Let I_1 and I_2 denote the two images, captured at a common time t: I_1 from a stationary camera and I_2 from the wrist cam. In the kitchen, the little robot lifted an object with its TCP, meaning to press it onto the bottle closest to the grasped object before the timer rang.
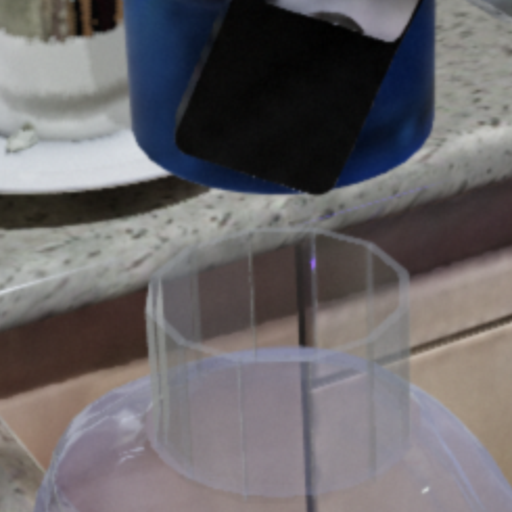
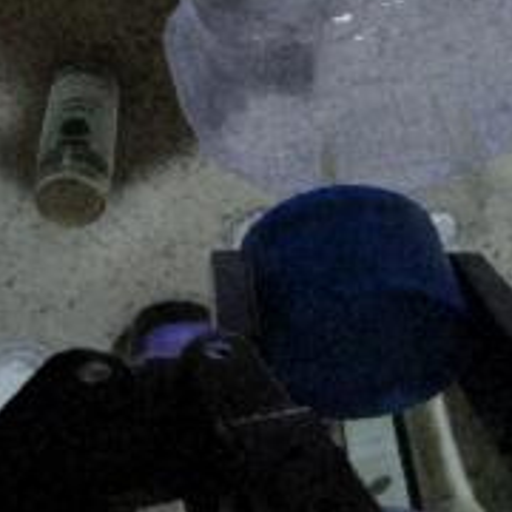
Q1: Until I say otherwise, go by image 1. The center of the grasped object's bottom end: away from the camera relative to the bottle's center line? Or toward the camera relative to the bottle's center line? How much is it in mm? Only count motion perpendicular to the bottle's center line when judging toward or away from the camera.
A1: Away, 19.8 mm
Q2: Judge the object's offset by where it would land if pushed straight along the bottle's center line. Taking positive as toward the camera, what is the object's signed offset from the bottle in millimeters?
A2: -19.8 mm
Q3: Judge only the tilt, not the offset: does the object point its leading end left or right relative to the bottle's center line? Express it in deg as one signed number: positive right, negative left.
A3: 0
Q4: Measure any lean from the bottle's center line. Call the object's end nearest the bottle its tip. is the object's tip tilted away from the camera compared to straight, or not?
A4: yes
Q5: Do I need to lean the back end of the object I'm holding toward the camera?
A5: No.
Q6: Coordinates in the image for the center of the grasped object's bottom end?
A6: (282, 126)
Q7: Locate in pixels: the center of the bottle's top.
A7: (276, 291)
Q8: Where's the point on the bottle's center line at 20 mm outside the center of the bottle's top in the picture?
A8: (271, 160)
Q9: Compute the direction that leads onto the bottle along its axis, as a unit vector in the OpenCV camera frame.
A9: [0.08, 0.86, 0.50]
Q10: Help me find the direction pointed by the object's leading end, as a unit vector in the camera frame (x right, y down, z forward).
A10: [0.07, 0.85, 0.52]
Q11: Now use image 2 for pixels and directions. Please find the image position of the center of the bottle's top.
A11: (413, 208)
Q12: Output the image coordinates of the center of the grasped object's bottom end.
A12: (335, 253)
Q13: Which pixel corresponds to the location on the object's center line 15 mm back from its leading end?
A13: (348, 311)
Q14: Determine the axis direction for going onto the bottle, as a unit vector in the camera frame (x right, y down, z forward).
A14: [0.02, -0.67, 0.74]
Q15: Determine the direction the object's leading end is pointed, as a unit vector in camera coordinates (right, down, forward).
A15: [-0.01, -0.67, 0.75]
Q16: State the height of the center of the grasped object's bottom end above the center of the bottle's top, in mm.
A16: 14.9 mm
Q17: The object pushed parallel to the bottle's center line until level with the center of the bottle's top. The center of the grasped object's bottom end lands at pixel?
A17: (325, 202)
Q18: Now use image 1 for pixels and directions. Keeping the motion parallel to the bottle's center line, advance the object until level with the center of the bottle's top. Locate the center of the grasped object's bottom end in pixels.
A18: (285, 219)
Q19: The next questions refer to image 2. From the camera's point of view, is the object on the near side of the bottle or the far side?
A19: The near side.
